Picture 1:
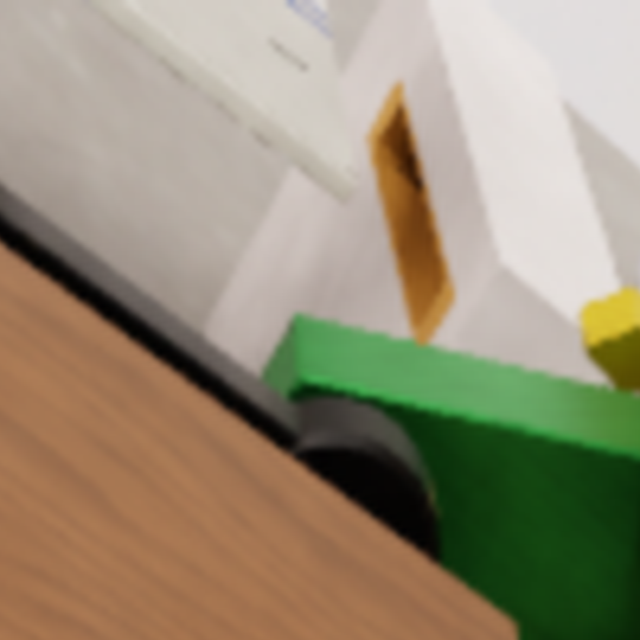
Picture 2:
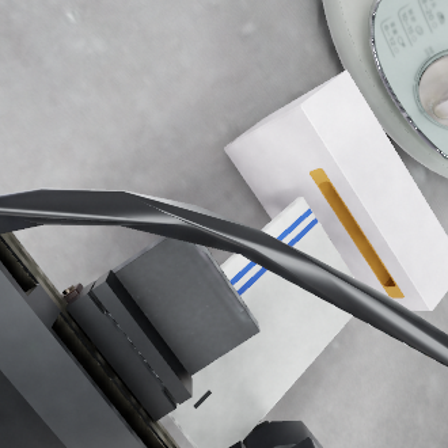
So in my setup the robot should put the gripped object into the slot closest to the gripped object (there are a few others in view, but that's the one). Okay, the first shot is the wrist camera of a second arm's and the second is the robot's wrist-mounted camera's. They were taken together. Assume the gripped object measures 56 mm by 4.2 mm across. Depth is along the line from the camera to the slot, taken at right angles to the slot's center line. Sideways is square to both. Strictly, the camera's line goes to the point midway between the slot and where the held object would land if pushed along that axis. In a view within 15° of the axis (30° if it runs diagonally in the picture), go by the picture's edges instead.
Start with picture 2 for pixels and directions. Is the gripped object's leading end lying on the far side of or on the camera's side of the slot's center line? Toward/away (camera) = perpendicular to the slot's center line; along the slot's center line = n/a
Camera's side
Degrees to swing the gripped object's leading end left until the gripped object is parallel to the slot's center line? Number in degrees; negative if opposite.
0
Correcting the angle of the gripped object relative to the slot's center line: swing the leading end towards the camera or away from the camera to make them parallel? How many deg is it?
1 degree away
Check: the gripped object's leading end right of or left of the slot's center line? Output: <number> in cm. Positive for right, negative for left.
-0.34
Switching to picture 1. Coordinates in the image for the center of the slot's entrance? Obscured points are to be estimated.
[408, 213]
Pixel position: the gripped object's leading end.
[336, 102]
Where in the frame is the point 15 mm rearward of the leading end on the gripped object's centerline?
[263, 43]
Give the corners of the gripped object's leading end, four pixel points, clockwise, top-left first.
[328, 4], [360, 179], [345, 205], [315, 31]
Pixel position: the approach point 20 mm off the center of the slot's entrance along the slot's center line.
[315, 136]
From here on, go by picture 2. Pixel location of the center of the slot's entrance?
[357, 235]
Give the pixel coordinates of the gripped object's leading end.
[334, 248]
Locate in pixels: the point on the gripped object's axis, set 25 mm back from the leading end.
[297, 285]
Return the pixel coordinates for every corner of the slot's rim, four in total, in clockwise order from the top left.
[317, 184], [328, 180], [397, 286], [384, 287]
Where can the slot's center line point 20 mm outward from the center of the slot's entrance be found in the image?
[331, 262]
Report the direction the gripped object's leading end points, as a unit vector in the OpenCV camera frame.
[0.67, -0.58, 0.47]
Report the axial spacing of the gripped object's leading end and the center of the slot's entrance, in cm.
1.78
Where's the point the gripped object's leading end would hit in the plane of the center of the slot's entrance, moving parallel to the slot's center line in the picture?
[357, 225]
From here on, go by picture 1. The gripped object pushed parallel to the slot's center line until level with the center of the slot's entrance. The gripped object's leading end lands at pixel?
[419, 171]
